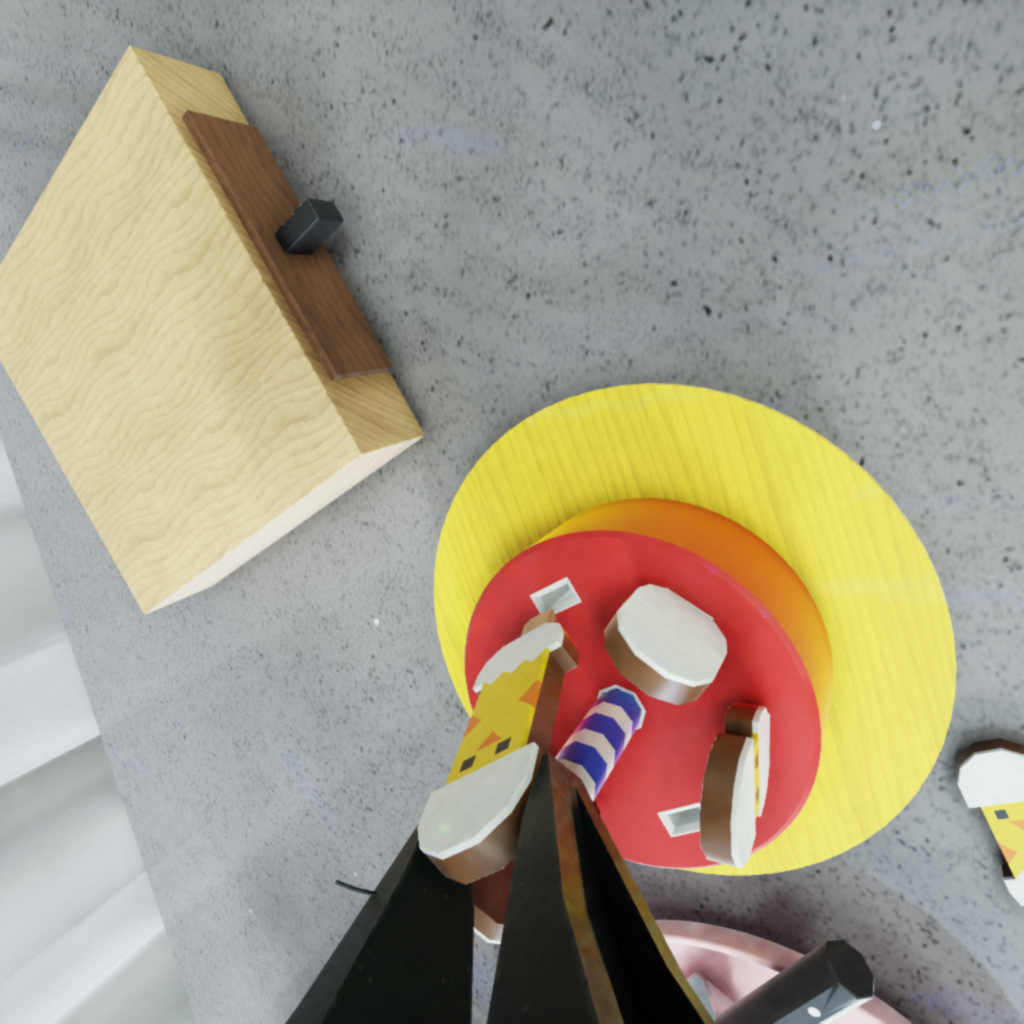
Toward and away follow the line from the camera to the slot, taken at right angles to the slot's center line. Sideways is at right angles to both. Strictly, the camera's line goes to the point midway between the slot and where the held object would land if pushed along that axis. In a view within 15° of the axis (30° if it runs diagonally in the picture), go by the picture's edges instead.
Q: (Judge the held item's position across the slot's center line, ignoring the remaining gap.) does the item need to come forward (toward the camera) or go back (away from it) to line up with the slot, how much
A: forward, 2.5 mm

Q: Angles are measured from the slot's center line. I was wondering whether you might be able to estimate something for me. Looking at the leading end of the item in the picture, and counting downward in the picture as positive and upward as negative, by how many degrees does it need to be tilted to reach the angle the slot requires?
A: +16°

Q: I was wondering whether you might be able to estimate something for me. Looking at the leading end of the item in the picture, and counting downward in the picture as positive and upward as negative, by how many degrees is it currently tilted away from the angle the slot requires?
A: -16°

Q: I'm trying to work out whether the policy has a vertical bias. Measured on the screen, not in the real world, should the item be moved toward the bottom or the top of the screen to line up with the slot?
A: Top

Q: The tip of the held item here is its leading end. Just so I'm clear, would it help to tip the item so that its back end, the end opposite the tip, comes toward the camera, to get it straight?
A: No

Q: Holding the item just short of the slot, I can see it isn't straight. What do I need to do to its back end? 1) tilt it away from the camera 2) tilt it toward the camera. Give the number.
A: 1

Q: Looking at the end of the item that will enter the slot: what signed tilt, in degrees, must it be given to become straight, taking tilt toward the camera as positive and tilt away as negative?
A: 8°
